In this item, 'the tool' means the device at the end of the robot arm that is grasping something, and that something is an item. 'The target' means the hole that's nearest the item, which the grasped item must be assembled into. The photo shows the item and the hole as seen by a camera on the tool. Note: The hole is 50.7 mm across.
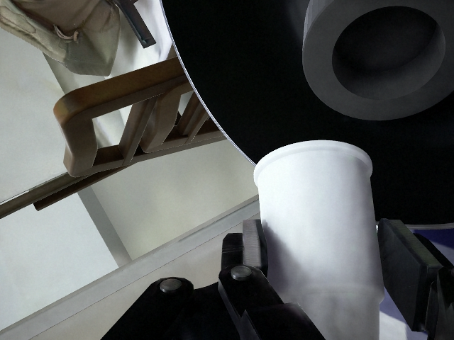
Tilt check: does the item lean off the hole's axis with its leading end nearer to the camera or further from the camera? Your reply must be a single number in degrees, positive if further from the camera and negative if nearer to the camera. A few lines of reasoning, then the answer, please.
If it were straight, the item would be seen about 46° from end-on
It's seen about 61° from end-on
Its tail end leans 61 - 46 = 15° further from the camera, so its leading end points nearer to the camera
Final answer: -15

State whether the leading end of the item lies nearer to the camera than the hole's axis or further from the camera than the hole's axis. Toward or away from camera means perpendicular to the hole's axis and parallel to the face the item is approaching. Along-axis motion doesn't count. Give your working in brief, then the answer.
Leading end at (311, 171), hole at (386, 56)
Gap along the axis ≈ 70.7 mm
Pushed straight in, it lands at (315, 69)
Its miss has a component of 4.2 px further from the camera
Scale that way ≈ 1.76 px/mm
Offset = 4.2 / 1.76 = 2.4 mm
Final answer: further

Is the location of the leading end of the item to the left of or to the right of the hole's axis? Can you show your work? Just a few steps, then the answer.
Leading end at (311, 171), hole at (386, 56)
Gap along the axis ≈ 70.7 mm
Pushed straight in, it lands at (315, 69)
Its miss has a component of 71.7 px to the left
Scale that way ≈ 2.15 px/mm
Offset = 71.7 / 2.15 = 33.3 mm
Final answer: left

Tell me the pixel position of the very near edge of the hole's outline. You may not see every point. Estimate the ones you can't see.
(387, 6)

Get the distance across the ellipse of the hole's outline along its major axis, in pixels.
116 px

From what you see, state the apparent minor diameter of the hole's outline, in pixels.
91 px

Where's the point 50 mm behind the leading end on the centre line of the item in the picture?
(325, 300)

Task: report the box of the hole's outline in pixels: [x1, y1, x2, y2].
[332, 6, 445, 99]

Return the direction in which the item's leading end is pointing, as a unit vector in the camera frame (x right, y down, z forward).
[0.00, -0.87, 0.50]

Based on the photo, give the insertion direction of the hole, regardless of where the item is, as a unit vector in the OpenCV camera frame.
[0.16, -0.72, 0.68]

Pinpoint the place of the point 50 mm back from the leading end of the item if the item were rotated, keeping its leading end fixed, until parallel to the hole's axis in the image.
(307, 285)
